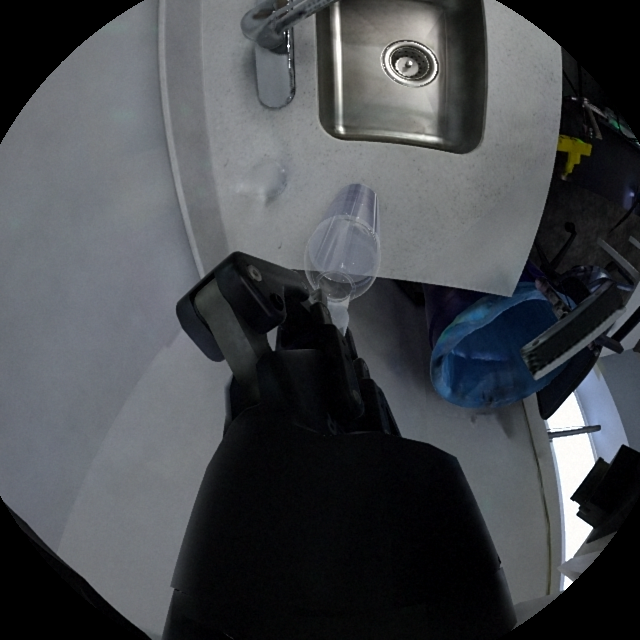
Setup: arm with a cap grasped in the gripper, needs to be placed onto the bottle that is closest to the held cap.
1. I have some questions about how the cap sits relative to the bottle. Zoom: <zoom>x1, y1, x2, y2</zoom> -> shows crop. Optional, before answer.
<zoom>270, 230, 390, 350</zoom>
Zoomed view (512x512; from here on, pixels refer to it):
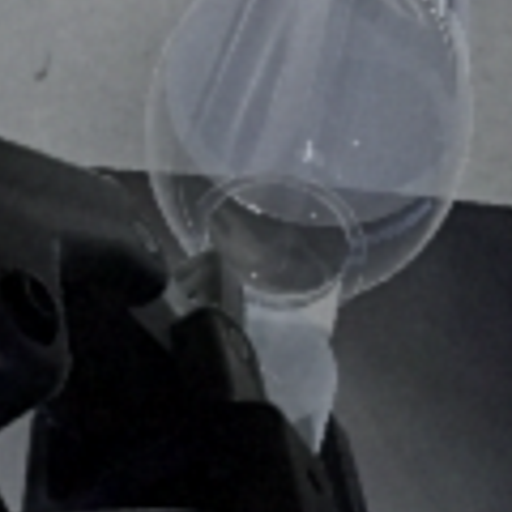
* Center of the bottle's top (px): [274, 254]
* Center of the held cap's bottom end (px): [245, 368]
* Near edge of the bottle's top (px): [294, 179]
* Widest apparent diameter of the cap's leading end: 185 px
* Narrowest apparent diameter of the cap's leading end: 148 px
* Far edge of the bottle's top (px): [256, 322]
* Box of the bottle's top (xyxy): [186, 175, 365, 325]
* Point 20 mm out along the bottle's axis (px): [257, 321]
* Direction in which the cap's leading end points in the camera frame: [0.26, -0.56, 0.79]
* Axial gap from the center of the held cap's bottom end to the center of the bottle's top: 32.2 mm
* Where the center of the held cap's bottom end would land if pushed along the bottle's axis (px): [275, 254]
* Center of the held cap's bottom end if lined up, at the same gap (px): [244, 368]

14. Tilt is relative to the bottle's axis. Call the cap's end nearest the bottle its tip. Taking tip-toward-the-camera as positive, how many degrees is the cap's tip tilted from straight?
-5 degrees

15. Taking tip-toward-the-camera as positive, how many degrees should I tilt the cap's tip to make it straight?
5 degrees

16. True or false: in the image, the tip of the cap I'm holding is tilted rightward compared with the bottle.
True

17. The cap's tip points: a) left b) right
b
